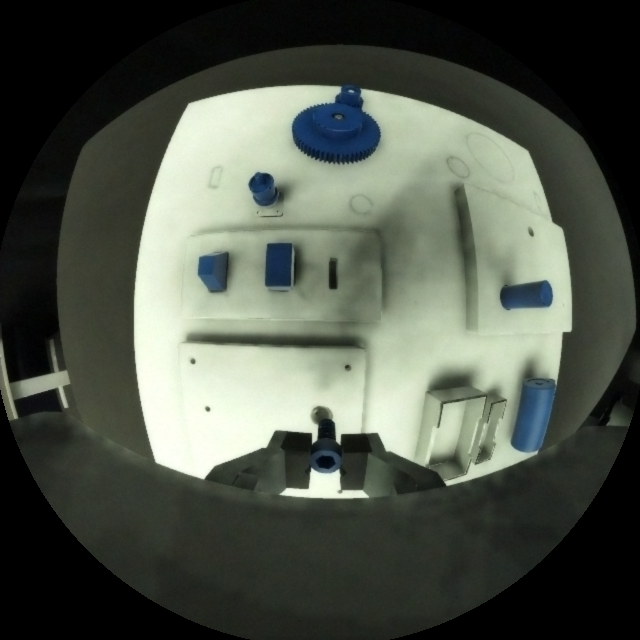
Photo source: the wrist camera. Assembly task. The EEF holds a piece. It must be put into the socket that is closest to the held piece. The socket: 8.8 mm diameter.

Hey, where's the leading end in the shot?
[326, 425]

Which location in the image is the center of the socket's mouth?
[321, 416]

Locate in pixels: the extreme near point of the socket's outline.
[321, 409]

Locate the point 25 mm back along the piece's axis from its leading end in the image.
[325, 457]

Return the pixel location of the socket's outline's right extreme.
[329, 415]

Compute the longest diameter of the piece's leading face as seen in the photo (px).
17 px

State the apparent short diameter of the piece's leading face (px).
14 px

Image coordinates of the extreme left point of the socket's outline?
[313, 417]

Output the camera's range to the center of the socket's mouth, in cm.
13.2 cm

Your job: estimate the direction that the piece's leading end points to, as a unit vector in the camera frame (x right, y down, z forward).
[0.05, -0.08, 1.00]

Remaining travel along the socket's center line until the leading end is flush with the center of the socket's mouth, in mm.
19.1 mm

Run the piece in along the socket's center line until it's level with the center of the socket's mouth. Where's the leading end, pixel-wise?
[324, 409]

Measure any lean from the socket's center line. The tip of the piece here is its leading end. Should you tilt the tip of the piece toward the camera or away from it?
away

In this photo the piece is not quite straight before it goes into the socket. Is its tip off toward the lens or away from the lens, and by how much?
Toward the lens, 3°

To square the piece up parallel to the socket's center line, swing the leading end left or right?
left

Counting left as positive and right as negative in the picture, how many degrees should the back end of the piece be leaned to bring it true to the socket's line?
-5°

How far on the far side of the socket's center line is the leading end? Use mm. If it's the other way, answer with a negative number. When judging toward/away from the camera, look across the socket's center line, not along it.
-4.1

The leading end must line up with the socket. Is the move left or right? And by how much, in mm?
left, 2.1 mm

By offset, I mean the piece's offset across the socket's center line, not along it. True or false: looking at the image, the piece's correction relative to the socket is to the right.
False
